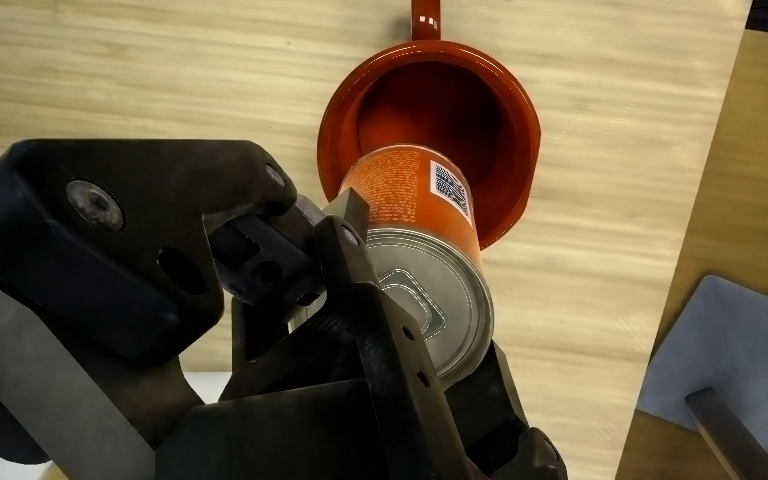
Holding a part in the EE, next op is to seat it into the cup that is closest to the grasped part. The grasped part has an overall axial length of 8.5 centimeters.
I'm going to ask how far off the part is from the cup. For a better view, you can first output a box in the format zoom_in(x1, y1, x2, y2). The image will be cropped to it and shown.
zoom_in(160, 0, 580, 420)
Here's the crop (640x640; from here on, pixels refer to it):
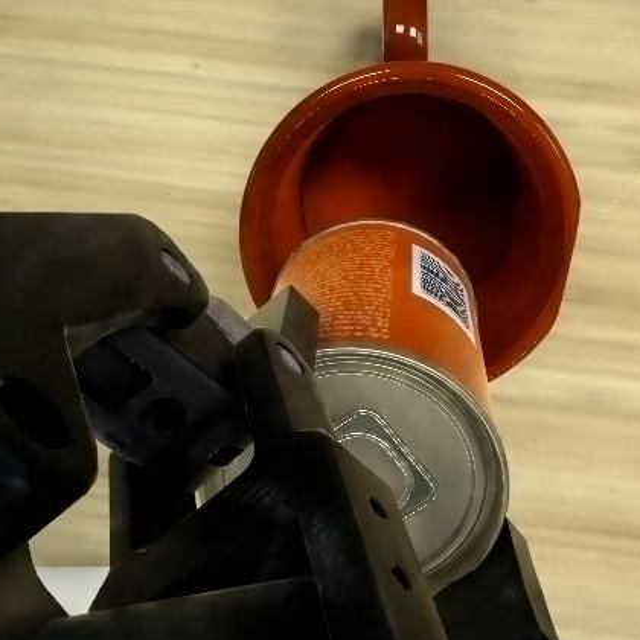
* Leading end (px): (372, 319)
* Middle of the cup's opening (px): (408, 243)
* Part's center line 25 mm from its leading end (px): (368, 356)
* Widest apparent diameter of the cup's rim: 313 px
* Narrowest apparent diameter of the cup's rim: 306 px
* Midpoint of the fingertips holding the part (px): (368, 441)
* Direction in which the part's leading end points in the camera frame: [0.07, -0.39, 0.92]
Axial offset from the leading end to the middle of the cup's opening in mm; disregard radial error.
Can't tell exactly from nearly end-on: probably 0 to 18 mm. A look from the side would help.
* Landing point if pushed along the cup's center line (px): (375, 304)
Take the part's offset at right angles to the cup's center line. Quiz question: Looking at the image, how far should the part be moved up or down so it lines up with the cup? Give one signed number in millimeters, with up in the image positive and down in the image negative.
+17.0 mm
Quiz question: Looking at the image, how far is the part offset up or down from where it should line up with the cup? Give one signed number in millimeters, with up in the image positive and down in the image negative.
-17.0 mm
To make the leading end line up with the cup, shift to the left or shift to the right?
Right
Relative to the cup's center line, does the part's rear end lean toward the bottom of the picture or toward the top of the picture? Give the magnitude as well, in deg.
4° down
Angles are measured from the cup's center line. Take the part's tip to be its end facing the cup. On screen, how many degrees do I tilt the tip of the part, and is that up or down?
4°, down
